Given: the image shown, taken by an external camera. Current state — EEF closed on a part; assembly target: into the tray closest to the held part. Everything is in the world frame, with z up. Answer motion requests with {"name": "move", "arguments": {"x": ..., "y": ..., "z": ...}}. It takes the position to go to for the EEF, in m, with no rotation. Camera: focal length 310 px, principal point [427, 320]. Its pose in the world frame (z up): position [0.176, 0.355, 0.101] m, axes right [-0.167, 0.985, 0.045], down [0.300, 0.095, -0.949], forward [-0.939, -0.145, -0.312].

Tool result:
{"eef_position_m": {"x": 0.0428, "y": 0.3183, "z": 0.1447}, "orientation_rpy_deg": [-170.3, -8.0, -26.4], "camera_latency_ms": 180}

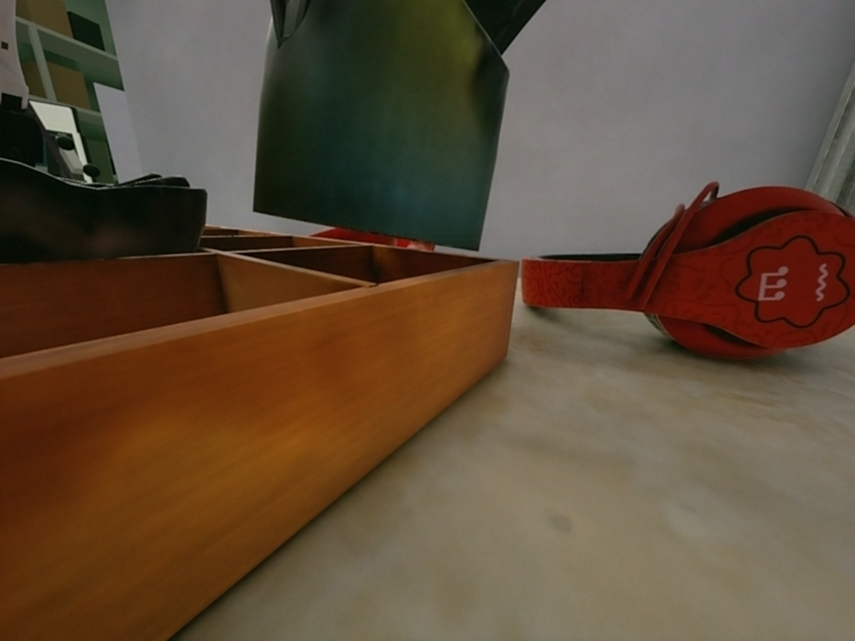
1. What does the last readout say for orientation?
[-170.3, -8.0, -26.4]

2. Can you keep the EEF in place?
{"name": "move", "arguments": {"x": 0.0428, "y": 0.3183, "z": 0.1447}}
